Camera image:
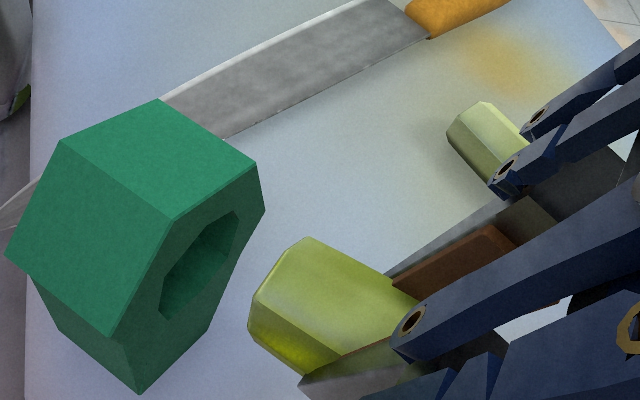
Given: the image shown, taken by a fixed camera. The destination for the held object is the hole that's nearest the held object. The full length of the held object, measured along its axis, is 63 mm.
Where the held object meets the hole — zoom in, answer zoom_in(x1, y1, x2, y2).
zoom_in(70, 30, 440, 400)
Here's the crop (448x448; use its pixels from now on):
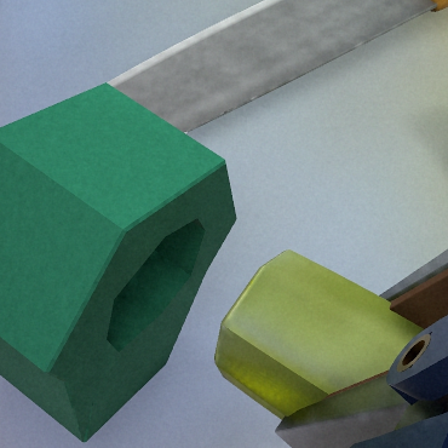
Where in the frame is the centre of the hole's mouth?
(158, 283)
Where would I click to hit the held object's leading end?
(252, 308)
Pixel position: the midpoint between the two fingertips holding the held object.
(364, 395)
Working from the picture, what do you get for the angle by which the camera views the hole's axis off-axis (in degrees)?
71
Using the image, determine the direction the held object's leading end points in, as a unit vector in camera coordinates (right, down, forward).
[-0.83, -0.47, 0.31]
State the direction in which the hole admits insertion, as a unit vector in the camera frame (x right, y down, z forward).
[-0.82, -0.53, 0.22]
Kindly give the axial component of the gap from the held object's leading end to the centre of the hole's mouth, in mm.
21.5
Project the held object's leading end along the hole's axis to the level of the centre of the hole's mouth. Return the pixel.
(177, 255)
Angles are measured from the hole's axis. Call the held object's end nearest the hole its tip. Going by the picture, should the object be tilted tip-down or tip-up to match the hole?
tip-up
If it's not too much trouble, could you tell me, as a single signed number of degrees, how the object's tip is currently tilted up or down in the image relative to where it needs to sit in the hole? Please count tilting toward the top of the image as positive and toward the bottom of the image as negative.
-2°
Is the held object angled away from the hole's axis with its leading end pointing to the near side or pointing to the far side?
far side
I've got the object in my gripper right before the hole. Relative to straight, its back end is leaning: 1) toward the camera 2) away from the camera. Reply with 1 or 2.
1
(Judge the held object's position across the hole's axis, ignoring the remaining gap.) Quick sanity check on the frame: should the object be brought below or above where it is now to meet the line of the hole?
Below
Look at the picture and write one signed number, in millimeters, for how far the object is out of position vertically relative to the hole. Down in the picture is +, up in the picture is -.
-7.6 mm
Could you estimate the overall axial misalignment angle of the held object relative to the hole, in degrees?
7
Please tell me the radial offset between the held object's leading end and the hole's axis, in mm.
7.6
